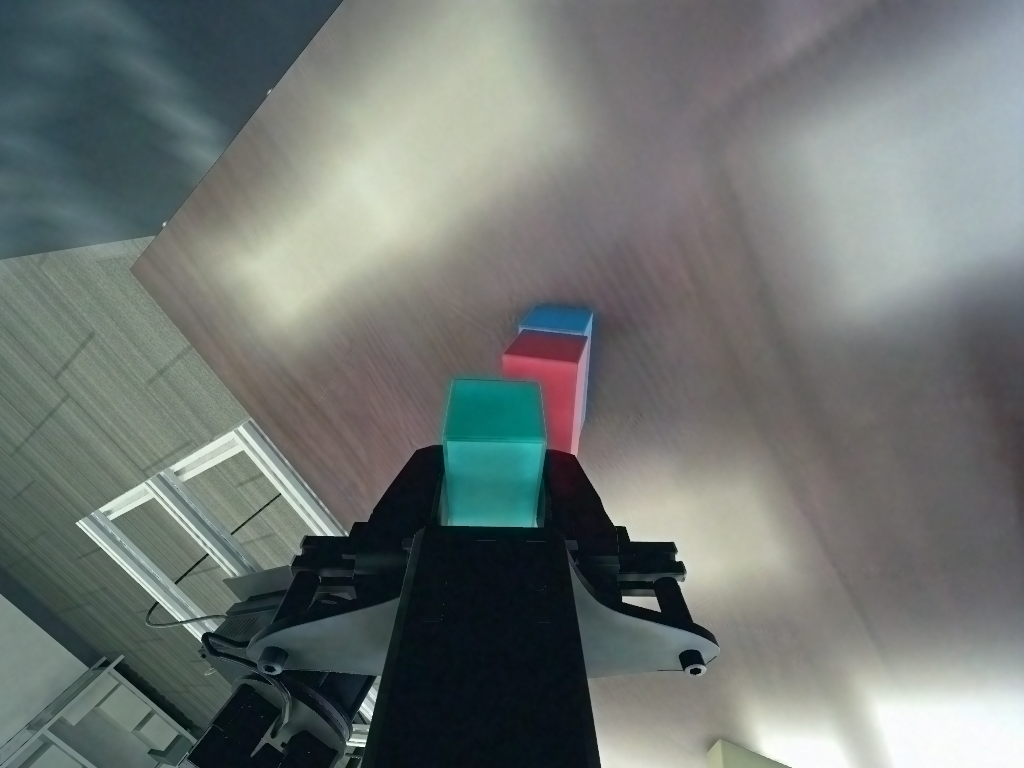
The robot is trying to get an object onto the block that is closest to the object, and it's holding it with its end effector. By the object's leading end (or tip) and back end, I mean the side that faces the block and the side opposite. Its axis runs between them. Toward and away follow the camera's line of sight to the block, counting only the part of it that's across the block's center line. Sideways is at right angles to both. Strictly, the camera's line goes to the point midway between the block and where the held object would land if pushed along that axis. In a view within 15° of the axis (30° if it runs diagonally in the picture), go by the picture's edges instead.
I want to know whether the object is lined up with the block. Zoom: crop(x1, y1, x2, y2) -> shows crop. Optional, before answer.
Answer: crop(350, 270, 630, 550)
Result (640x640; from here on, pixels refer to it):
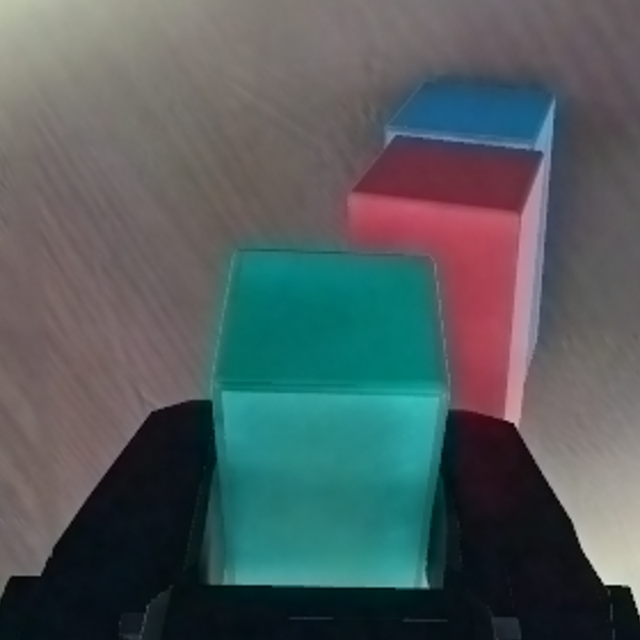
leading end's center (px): [330, 390]
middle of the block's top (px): [426, 358]
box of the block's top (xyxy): [346, 189, 524, 507]
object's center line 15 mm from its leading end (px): [328, 463]
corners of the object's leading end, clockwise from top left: [232, 244], [436, 250], [407, 505], [247, 502]
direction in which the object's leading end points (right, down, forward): [-0.01, -0.63, 0.78]
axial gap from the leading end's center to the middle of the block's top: 15 mm
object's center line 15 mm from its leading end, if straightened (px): [297, 446]
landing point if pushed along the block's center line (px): [358, 343]
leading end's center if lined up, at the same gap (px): [404, 407]
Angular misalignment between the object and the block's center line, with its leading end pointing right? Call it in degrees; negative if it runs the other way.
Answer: -21
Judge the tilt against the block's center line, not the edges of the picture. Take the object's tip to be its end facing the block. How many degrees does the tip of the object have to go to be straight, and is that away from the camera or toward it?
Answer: 3°, away from the camera
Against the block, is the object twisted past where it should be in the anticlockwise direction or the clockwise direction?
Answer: clockwise
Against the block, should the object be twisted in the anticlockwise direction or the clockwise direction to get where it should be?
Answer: anticlockwise
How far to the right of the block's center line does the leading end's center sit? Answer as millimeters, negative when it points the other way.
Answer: -12
